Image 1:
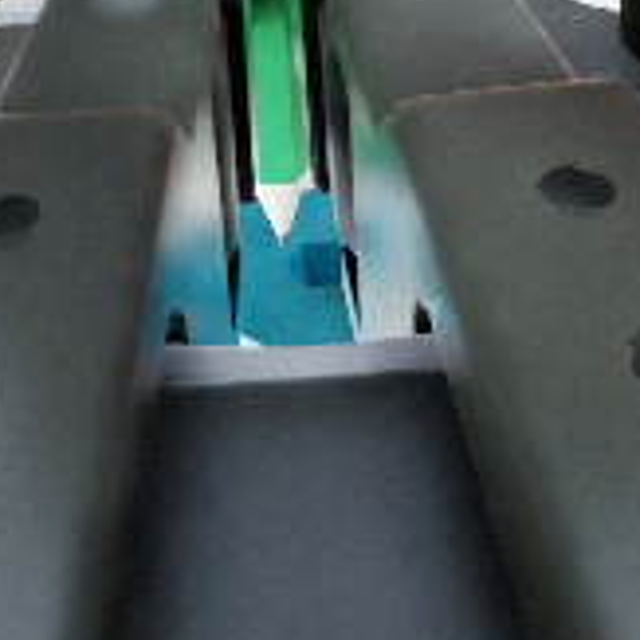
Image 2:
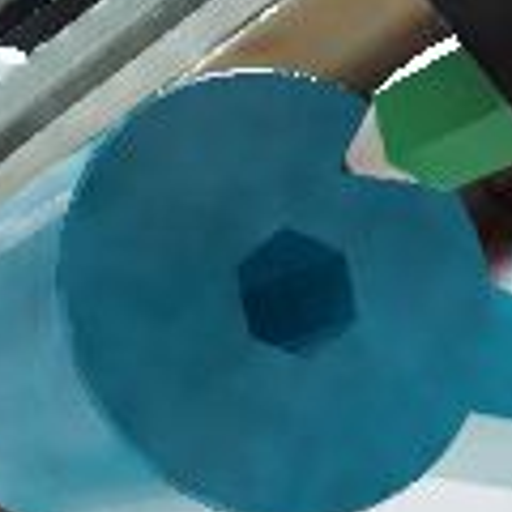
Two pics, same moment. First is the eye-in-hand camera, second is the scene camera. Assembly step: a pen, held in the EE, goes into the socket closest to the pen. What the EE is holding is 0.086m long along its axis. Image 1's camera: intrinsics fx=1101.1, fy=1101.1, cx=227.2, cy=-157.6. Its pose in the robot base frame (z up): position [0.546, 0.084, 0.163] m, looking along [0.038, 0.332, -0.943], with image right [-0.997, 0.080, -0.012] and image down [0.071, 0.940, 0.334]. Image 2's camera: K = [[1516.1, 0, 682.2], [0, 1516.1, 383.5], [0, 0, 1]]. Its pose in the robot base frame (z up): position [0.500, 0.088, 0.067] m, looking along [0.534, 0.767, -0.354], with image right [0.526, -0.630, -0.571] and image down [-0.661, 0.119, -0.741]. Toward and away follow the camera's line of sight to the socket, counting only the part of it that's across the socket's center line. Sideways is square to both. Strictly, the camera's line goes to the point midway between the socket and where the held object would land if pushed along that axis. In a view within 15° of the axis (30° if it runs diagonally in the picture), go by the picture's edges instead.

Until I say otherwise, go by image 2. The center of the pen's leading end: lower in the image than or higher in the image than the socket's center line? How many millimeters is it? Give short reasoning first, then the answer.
Leading end at [340, 169], socket at [298, 293]
Gap along the axis ≈ 7.1 mm
Pushed straight in, it lands at [291, 193]
Its miss has a component of 94.2 px up in the image
Scale that way ≈ 15.46 px/mm
Offset = 94.2 / 15.46 = 6.1 mm
Final answer: 6.1 mm higher
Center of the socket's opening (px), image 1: [320, 263]
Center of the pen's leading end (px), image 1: [283, 246]
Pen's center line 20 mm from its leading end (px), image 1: [273, 101]
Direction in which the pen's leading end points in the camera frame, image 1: [0.08, 0.94, 0.33]
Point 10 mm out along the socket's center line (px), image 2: [370, 266]
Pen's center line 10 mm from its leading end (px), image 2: [419, 130]
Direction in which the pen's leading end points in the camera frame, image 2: [-0.63, 0.12, 0.77]
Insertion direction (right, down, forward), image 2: [-0.63, 0.12, 0.77]
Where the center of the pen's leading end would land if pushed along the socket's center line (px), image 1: [287, 294]

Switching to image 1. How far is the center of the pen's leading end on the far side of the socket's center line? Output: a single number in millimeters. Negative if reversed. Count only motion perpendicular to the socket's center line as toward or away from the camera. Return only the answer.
-5.1

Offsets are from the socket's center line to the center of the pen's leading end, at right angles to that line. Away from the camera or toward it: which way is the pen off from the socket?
toward
